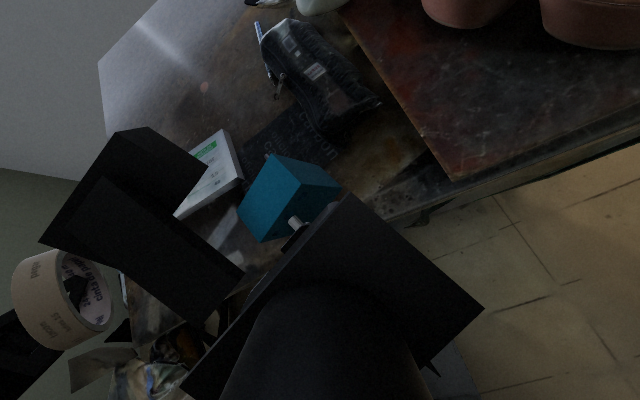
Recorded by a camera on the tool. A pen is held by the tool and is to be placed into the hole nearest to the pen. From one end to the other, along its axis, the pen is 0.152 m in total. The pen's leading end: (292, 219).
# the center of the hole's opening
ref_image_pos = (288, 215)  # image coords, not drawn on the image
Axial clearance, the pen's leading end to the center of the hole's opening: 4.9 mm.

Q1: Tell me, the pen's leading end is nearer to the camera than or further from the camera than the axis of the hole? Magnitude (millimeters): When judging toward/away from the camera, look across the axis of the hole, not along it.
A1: Can't tell exactly from this view: probably between 7.0 mm nearer and 3.0 mm further. A closer look or another angle would help.
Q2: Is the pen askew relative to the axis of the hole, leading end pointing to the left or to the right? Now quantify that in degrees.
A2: 2° left
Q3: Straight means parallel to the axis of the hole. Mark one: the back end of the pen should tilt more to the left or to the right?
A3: left
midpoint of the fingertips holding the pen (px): (324, 251)
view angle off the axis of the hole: 66°
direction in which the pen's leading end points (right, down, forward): [-0.68, -0.64, 0.37]
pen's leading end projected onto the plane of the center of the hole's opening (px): (289, 215)
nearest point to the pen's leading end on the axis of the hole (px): (292, 219)
